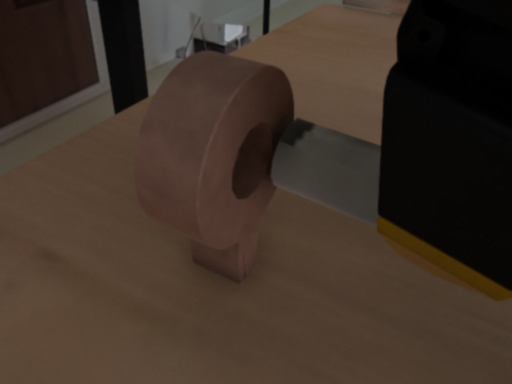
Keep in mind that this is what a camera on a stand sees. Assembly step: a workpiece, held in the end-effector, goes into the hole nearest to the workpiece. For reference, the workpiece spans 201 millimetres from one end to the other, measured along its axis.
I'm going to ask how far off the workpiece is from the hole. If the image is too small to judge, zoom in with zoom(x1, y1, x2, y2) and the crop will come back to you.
zoom(130, 60, 360, 290)
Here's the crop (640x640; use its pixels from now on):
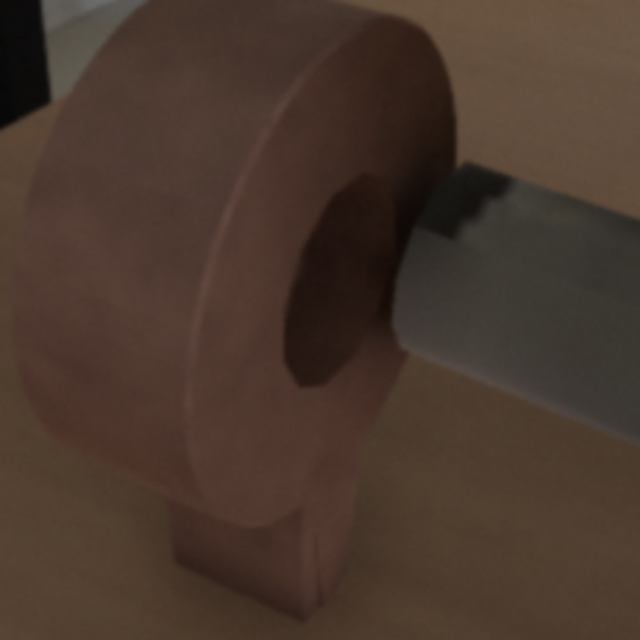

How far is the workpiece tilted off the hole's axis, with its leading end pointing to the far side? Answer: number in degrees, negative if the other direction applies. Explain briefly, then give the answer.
If it were straight, the workpiece would be seen about 70° from end-on
It's seen about 69° from end-on
Its back end leans 70 - 69 = 1° to the near side, so its leading end points to the far side
Final answer: 1

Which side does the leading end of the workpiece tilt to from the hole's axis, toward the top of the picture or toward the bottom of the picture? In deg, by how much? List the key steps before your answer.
Leading end at (440, 256)
20 mm back along its center line: (576, 308)
If it were straight, that would be at (580, 301)
The difference has a component of 7.6 px toward the bottom of the picture
At about 7.84 px/mm, that's 7.6 / 7.84 = 1.0 mm
Its back end leans asin(1.0 / 20) = 3° that way, so its leading end points toward the top of the picture
Final answer: 3° up

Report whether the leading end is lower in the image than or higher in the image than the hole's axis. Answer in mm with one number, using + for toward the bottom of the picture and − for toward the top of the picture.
-7.1

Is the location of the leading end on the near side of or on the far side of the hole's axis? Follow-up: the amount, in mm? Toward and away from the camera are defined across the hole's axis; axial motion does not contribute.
19.0 mm to the far side

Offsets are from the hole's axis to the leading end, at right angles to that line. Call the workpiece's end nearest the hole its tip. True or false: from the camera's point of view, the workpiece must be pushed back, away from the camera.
False
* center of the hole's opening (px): (342, 282)
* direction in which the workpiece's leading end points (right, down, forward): [-0.84, -0.37, 0.39]
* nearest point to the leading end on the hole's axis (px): (372, 292)
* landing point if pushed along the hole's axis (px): (413, 247)
